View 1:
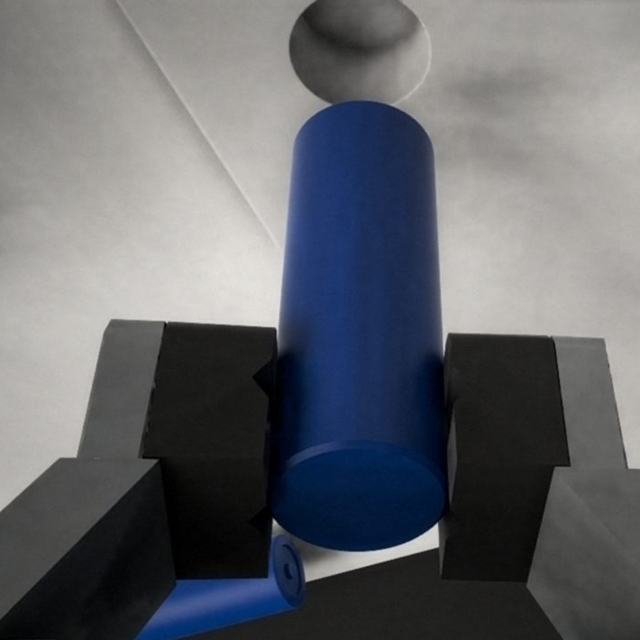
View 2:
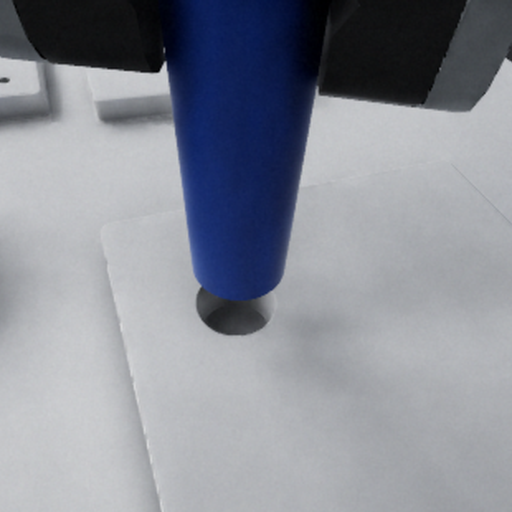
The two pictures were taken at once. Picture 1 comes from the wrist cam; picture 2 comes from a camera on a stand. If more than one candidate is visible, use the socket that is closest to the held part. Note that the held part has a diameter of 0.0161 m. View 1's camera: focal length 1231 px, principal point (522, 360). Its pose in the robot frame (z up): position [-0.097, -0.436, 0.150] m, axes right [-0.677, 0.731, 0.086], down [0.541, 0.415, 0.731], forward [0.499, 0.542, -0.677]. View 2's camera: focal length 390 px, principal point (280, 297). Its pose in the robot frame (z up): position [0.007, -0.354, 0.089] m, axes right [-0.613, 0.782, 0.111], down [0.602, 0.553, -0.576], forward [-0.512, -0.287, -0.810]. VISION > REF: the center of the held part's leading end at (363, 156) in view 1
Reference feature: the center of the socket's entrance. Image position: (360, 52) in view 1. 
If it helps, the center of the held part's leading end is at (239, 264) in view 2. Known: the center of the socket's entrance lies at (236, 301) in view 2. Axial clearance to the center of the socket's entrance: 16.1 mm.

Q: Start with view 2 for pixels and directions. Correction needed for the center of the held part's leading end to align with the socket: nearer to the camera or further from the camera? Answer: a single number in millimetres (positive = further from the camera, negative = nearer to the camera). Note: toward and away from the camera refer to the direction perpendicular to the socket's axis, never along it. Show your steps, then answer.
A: View 2: leading end at (239, 264), socket at (236, 301)
View 1: leading end at (363, 156), socket at (360, 52)
Let g be the gap along the axis, d the offset away from view 2's camera, and s the offset to the right in view 2
s ≈ 0.3 mm
In view 2 it looks 6.4 mm out along the axis: 0.57 g + 0.82 d = 6.4
In view 1 it looks 11.6 mm out along the axis: 0.55 g - 0.84 d - 0.05 s = 11.6
Solving: g = 16.0 mm, d = -3.3 mm
=> 3.3

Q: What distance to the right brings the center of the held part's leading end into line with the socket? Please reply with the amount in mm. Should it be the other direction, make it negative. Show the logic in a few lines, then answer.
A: Leading end at (239, 264), socket at (236, 301)
Gap along the axis ≈ 16.1 mm
Pushed straight in, it lands at (237, 314)
Its miss has a component of 1.3 px to the right
Scale that way ≈ 4.75 px/mm
Offset = 1.3 / 4.75 = 0.3 mm
=> -0.3
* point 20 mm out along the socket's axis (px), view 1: (359, 154)
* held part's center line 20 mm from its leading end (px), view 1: (362, 276)
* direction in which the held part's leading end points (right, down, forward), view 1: [-0.08, -0.73, 0.68]
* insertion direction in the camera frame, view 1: [-0.09, -0.73, 0.68]
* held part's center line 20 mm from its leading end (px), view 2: (241, 168)
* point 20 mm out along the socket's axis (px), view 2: (238, 235)
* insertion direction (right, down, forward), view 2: [-0.11, 0.58, 0.81]
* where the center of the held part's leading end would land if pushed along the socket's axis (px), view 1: (364, 75)

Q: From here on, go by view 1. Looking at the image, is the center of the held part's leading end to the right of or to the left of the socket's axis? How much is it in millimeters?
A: right, 0.4 mm

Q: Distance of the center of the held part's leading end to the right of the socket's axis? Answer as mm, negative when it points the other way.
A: 0.4

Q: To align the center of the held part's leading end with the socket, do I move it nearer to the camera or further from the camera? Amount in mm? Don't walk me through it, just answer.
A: nearer, 3.3 mm

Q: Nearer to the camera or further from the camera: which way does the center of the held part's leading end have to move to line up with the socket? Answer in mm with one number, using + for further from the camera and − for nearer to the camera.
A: -3.3
